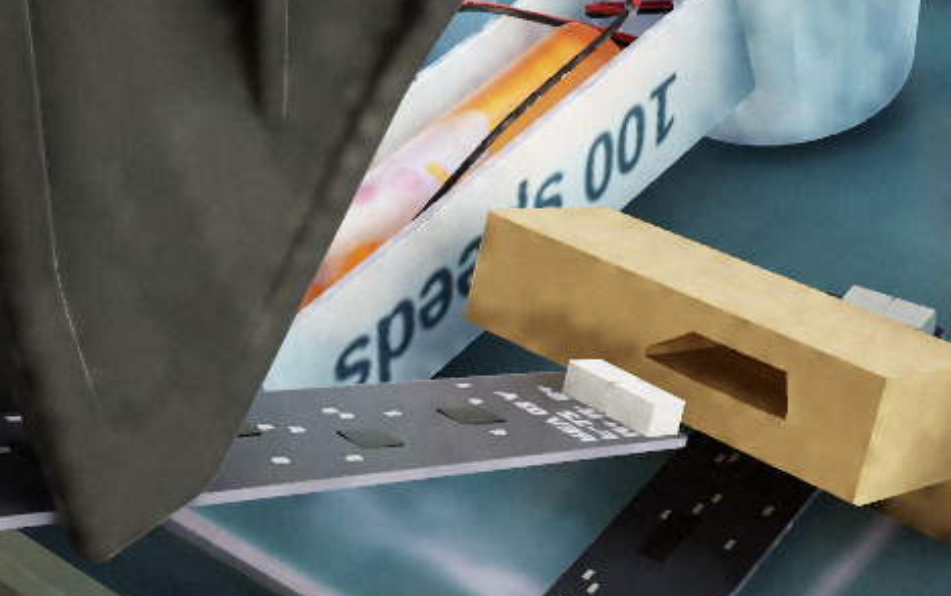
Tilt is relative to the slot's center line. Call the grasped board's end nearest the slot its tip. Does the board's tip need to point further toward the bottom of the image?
No
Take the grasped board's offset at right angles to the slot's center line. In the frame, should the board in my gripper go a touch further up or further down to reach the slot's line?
up
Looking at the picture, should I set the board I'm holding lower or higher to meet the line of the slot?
higher
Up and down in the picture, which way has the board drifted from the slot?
Down
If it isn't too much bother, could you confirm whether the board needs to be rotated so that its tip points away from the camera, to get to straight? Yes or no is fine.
Yes
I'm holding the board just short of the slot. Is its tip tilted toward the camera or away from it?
Toward the camera.
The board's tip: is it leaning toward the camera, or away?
toward
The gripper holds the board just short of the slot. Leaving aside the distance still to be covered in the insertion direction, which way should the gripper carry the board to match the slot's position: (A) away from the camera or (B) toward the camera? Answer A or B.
B
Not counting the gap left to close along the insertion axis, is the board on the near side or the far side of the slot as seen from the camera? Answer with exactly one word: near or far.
far
